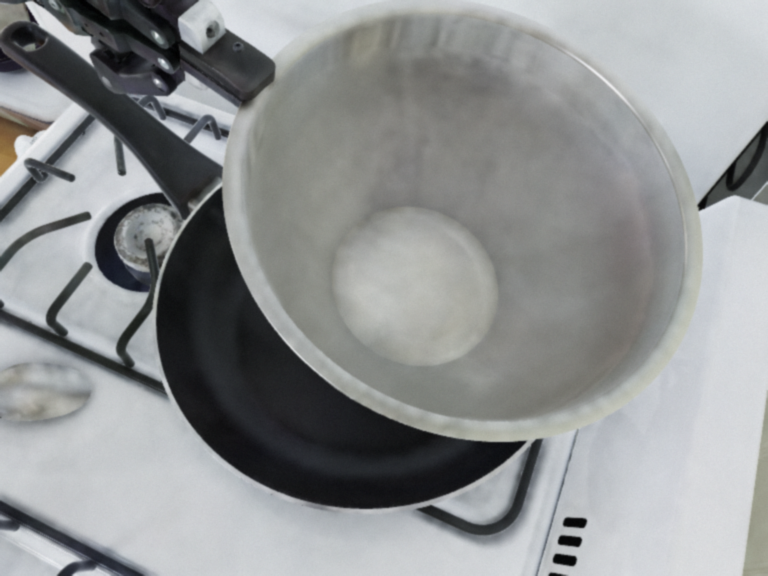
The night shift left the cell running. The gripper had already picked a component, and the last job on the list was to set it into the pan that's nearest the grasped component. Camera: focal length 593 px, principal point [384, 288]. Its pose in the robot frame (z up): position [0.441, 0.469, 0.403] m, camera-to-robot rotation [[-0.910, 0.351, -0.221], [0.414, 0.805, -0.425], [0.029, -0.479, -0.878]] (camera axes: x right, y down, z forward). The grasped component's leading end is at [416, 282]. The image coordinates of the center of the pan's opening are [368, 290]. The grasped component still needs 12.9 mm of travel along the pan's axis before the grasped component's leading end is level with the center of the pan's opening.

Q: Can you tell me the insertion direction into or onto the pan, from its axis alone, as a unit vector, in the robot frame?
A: [0.00, 0.00, -1.00]

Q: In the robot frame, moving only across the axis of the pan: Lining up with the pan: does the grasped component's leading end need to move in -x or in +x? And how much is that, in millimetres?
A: +x, 26.7 mm
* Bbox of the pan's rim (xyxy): [157, 134, 574, 508]
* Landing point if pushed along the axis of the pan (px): [415, 292]
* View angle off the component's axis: 26 degrees
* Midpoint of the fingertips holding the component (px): [264, 89]
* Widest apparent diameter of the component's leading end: 177 px
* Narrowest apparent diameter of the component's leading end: 159 px

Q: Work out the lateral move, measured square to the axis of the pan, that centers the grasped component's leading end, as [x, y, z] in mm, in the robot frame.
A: [26.7, -13.1, 0.0]

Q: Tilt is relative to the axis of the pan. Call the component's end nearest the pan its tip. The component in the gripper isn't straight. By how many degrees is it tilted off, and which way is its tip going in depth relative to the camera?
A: 7°, tip away from the camera

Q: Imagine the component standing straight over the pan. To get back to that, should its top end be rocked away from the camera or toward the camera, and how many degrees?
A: Away from the camera, 7 degrees.

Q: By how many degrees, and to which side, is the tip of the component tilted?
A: 10° to the left

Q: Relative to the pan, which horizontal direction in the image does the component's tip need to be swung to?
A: Right
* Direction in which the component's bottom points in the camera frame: [-0.18, 0.35, 0.92]
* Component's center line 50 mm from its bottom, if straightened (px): [423, 237]
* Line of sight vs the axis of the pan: 28 degrees

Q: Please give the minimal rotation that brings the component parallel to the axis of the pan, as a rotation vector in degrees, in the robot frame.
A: [10, 5, 0]
